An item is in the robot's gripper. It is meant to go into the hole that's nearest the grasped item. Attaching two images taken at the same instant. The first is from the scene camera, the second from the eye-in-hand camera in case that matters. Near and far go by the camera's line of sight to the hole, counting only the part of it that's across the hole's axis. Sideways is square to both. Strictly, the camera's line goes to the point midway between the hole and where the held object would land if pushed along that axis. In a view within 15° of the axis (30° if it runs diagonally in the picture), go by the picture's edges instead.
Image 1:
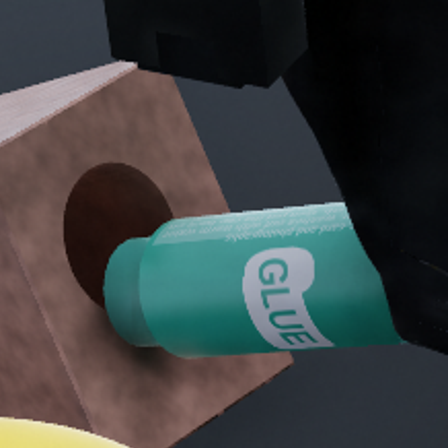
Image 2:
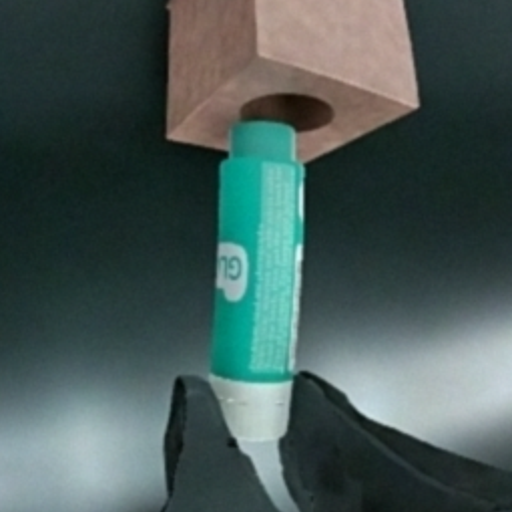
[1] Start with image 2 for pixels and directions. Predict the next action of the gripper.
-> Swing the item's tail end 8 degrees towards the camera, pivoting on its leading end. Shift the item 5.8 mm right and 5.1 mm towards the camera. Then slide it straight in.
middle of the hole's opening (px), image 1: (121, 239)
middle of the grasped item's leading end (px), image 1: (139, 292)
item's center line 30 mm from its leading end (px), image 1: (308, 278)
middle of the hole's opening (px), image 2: (287, 114)
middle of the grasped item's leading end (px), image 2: (262, 130)
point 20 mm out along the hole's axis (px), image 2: (288, 202)
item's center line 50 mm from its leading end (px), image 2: (253, 350)
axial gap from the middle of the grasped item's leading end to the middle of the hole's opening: 1.8 mm
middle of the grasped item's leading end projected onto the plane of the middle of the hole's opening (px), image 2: (262, 123)
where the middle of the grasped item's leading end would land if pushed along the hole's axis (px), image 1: (131, 294)
